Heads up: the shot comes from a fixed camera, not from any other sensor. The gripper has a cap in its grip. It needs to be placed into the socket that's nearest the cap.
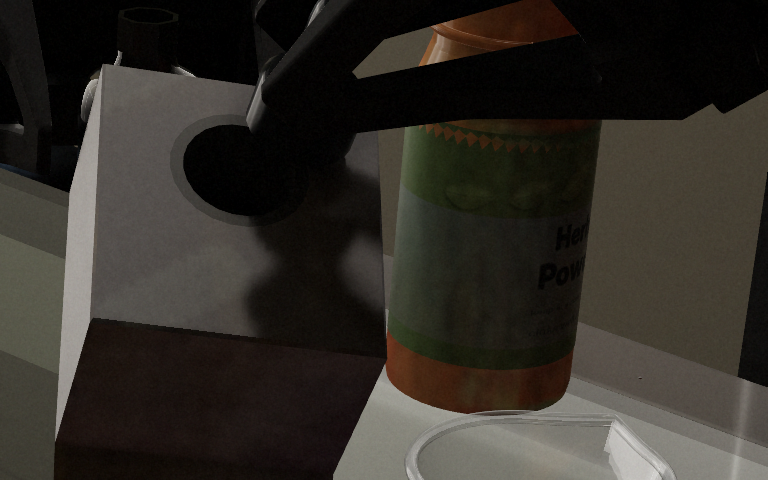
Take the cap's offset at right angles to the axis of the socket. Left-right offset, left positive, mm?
-8 mm
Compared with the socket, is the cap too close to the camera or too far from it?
Too far
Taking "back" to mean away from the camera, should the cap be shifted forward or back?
forward
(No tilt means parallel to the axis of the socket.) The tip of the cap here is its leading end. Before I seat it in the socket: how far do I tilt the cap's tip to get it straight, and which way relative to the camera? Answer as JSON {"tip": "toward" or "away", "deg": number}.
{"tip": "away", "deg": 9}
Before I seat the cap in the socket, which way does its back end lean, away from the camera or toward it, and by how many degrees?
Away from the camera, by 9 degrees.
